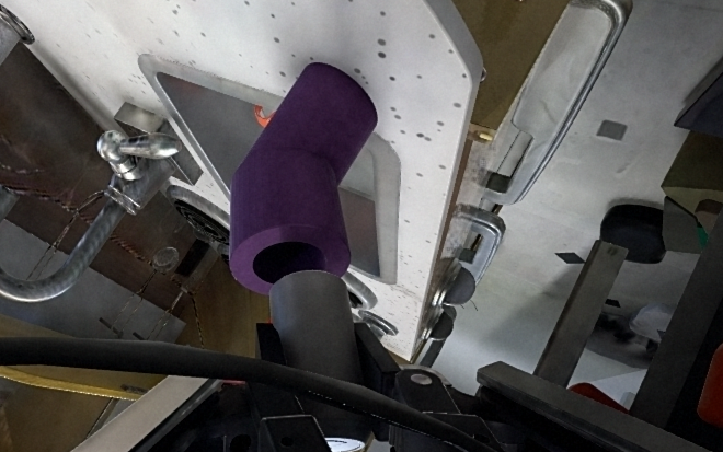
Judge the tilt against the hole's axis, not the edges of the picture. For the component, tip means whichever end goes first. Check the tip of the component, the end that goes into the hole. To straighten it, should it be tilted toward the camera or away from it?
Away from it

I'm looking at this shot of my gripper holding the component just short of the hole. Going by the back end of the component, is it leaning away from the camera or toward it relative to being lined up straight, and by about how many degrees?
Away from the camera, 4°

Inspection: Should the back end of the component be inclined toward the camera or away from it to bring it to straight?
The back end should be inclined 4° toward the camera.

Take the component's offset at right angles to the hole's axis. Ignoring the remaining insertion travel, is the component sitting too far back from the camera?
No.

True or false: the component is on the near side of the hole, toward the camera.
True

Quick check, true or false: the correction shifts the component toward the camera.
False

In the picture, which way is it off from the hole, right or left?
right
